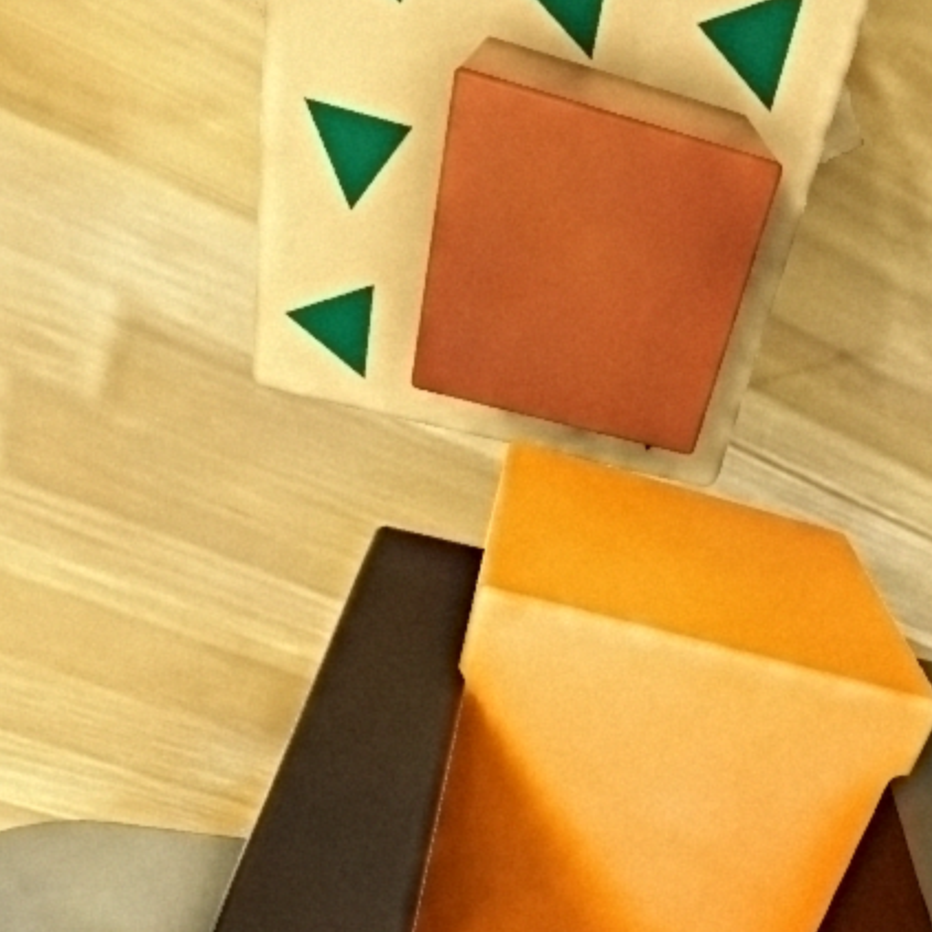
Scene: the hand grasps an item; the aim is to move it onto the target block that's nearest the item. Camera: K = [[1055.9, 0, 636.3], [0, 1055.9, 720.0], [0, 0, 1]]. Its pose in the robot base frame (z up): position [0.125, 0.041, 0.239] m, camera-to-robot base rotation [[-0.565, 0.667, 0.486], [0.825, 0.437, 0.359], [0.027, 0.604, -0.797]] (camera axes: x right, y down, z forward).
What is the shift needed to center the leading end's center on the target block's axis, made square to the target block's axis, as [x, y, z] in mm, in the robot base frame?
[-15.2, -14.3, 0.0]
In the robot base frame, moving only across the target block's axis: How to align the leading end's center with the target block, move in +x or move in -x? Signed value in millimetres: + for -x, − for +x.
+15.2
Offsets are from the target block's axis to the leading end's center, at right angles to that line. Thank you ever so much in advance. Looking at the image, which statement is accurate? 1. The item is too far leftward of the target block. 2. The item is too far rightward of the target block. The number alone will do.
2
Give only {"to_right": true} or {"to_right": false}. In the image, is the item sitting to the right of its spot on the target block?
{"to_right": true}
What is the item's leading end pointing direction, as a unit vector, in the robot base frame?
[0.09, 0.05, -0.99]
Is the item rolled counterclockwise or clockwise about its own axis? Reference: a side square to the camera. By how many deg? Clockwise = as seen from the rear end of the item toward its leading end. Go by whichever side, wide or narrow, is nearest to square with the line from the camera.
21° clockwise
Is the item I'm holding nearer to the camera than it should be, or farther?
It's farther than it should be.
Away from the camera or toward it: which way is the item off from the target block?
away
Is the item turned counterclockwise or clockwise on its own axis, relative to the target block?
Clockwise
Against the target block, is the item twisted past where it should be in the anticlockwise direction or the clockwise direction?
clockwise
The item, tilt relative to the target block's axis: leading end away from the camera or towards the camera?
Away
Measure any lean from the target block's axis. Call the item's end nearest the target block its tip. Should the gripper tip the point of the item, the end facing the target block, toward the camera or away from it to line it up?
Toward the camera
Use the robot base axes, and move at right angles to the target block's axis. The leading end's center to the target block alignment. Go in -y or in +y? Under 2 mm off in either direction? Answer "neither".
-y
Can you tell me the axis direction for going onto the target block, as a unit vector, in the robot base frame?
[0.00, 0.00, -1.00]
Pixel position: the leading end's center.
(633, 638)
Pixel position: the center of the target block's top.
(586, 283)
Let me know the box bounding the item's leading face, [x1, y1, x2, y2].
[437, 436, 847, 802]
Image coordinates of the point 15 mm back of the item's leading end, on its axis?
(641, 742)
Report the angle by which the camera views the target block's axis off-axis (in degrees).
15
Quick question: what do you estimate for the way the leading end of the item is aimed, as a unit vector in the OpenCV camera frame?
[-0.04, -0.52, 0.85]
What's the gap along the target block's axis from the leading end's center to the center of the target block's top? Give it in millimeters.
Hard to tell when looking along the axis: probably 13 to 24 mm. A side view would settle it.
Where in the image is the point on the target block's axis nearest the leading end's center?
(583, 373)
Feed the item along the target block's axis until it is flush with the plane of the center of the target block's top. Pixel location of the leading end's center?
(627, 514)
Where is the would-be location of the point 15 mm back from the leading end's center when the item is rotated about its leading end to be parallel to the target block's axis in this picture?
(638, 762)
